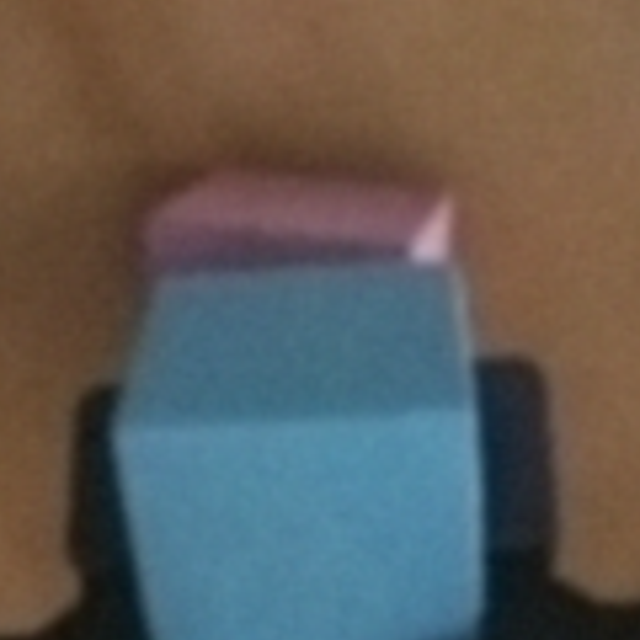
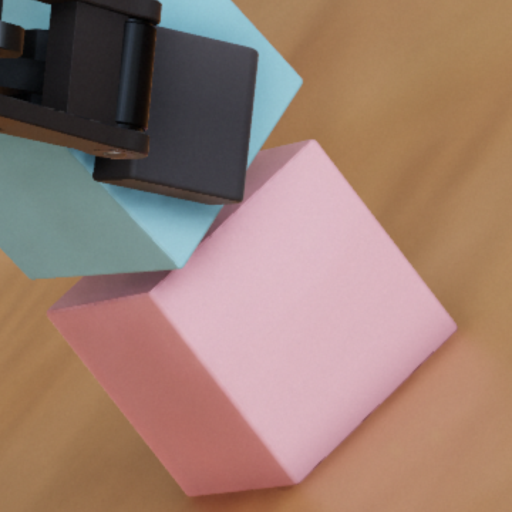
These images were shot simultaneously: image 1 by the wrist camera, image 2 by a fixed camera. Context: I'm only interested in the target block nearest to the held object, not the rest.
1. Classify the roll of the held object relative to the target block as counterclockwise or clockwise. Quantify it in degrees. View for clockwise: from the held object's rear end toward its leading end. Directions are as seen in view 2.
Counterclockwise, 7.1°

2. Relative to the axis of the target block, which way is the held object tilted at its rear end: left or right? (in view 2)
Left

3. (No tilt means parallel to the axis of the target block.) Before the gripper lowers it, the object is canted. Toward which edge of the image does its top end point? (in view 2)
Left

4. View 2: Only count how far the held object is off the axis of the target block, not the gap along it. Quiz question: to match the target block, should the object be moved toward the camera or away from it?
Away from it

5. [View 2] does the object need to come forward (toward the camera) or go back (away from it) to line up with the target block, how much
back, 7 mm

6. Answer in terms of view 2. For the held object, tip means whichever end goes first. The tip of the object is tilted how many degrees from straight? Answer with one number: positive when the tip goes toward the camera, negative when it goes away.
-14.1°

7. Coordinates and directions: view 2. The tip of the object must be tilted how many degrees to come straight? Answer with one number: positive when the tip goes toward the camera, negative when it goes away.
+14.1°
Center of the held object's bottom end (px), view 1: [318, 396]
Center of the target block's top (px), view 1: [269, 363]
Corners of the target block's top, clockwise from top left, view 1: [141, 214], [417, 244], [395, 509], [134, 470]
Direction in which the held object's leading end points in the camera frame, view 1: [0.05, -0.40, 0.91]
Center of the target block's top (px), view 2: [177, 225]
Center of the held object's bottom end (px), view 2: [167, 182]
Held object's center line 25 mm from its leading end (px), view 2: [38, 43]
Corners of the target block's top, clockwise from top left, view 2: [40, 313], [204, 160], [316, 135], [147, 293]
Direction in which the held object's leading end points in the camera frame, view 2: [0.62, 0.66, 0.43]
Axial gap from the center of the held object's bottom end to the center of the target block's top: 6 mm
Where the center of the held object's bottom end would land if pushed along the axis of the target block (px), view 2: [199, 223]
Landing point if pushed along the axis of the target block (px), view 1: [331, 377]
